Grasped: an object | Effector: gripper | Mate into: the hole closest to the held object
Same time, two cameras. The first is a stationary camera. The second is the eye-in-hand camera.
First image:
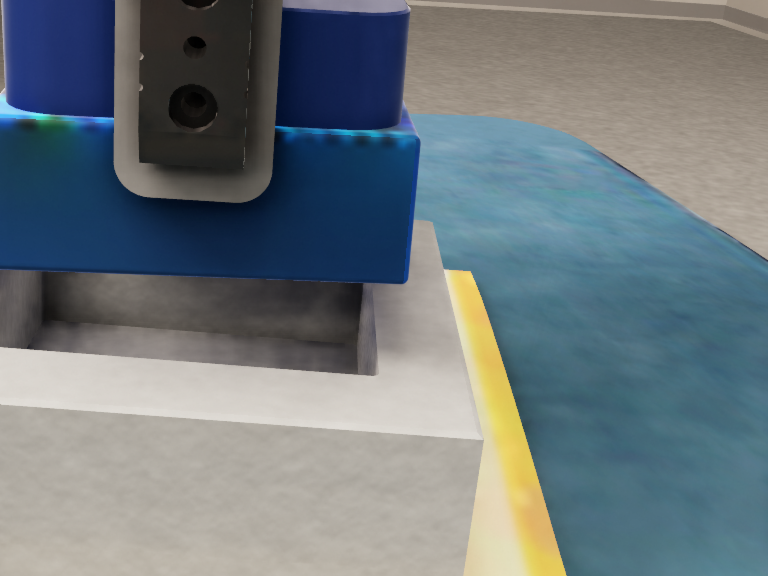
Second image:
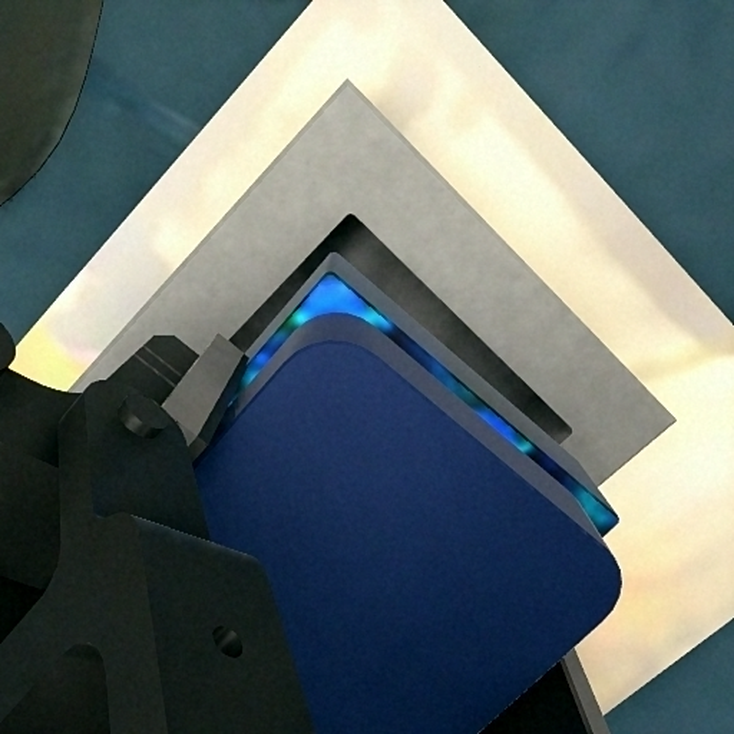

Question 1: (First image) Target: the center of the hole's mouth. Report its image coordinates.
(188, 281)
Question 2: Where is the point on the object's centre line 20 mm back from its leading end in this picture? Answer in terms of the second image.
(351, 529)
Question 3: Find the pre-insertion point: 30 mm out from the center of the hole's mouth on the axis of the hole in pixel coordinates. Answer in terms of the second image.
(353, 505)
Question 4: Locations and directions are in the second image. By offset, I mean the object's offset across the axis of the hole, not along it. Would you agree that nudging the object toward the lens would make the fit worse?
No
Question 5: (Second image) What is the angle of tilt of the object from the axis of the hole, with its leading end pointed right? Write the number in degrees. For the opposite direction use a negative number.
-1
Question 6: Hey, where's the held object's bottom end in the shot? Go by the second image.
(352, 477)
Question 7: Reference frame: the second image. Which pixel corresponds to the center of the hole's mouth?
(355, 434)
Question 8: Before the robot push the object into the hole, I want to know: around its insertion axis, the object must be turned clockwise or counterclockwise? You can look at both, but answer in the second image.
Clockwise
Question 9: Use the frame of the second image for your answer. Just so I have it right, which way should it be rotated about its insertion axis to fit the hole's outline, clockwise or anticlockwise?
Clockwise
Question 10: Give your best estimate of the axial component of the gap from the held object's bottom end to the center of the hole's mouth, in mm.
12.6 mm
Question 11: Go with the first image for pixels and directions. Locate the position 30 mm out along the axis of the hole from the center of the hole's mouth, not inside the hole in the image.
(196, 115)
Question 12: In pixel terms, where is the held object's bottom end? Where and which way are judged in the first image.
(210, 211)
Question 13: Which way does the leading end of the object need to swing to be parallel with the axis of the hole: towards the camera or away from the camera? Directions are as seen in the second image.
towards
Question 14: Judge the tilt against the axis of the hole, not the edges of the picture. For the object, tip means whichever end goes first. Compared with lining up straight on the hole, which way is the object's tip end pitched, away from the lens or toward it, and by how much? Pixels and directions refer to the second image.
Away from the lens, 2°
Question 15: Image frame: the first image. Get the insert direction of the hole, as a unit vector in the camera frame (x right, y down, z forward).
[-0.10, 0.93, 0.37]
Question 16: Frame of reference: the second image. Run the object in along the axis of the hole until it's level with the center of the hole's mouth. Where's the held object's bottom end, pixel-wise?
(352, 450)
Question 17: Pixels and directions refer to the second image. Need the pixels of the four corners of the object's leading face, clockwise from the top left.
(333, 248), (580, 461), (367, 668), (124, 493)
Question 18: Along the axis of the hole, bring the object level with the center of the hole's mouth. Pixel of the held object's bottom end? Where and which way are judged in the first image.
(206, 277)
